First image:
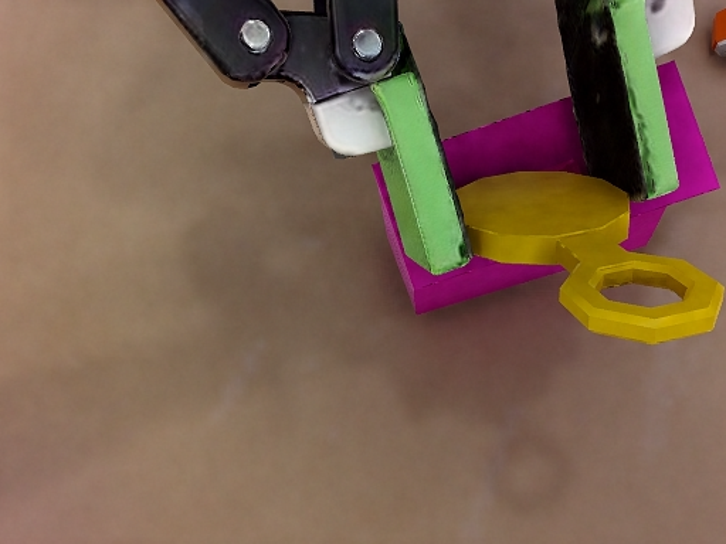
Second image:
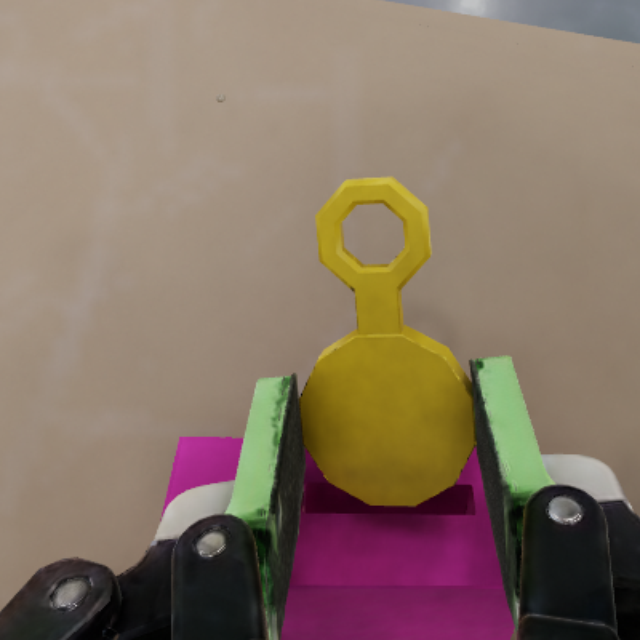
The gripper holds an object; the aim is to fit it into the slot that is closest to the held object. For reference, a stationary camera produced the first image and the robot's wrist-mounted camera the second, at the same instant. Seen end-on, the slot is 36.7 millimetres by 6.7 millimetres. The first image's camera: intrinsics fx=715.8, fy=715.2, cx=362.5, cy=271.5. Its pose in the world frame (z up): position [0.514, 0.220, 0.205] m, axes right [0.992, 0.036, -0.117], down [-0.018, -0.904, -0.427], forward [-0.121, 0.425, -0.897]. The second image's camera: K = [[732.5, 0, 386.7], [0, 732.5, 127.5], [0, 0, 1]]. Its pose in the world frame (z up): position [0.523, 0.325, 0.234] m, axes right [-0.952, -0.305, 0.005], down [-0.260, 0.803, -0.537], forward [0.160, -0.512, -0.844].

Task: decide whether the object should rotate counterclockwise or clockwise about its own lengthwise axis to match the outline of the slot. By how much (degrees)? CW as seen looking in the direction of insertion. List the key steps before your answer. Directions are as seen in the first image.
Across its leading end, its midline runs from (501, 174) to (501, 199)
Matched to the slot, that would run from (498, 174) to (503, 198)
So it's rolled about 11° clockwise
=> 11 deg counterclockwise

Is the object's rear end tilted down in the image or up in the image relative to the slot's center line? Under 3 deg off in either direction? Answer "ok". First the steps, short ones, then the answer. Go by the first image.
Leading end at (501, 186)
50 mm back along its center line: (619, 278)
If it were straight, that would be at (541, 141)
The difference has a component of 133.0 px down in the image
At about 6.1 px/mm, that's 133.0 / 6.1 = 21.8 mm
Its rear end leans asin(21.8 / 50) = 26° that way, so its leading end points up in the image
=> Down

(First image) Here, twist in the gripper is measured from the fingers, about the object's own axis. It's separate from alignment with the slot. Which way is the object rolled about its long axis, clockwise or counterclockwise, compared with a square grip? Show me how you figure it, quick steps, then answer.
Across its leading end, its midline runs from (501, 174) to (501, 199)
Square in the fingers, that would run from (498, 174) to (503, 198)
So it's rolled about 10° clockwise
=> Clockwise

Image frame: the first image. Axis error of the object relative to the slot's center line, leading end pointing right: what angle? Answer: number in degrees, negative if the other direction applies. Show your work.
Leading end at (501, 186)
50 mm back along its center line: (619, 278)
If it were straight, that would be at (541, 141)
The difference has a component of 87.7 px right
At about 6.23 px/mm, that's 87.7 / 6.23 = 14.1 mm
Its rear end leans asin(14.1 / 50) = 16° that way, so its leading end points left
=> -16

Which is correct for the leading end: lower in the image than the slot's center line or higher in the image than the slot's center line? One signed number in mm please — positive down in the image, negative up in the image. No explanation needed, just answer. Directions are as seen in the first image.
-1.9
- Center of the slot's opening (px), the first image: (505, 197)
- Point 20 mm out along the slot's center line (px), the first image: (517, 184)
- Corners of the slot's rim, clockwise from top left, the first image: (425, 209), (575, 158), (585, 185), (435, 236)
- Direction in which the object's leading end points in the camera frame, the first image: [-0.23, -0.41, 0.88]
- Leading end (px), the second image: (394, 498)
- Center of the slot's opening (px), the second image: (389, 498)
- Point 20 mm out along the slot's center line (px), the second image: (397, 443)
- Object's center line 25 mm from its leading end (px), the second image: (385, 382)
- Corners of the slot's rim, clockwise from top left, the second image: (304, 482), (472, 484), (476, 515), (302, 513)
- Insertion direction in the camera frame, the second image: [-0.07, 0.83, 0.55]
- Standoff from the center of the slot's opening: 4.1 mm
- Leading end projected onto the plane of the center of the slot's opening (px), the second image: (393, 509)
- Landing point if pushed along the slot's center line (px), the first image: (498, 189)

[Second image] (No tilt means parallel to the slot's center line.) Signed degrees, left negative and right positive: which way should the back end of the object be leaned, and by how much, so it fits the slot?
+12°

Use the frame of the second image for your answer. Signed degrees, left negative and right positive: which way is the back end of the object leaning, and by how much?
-12°
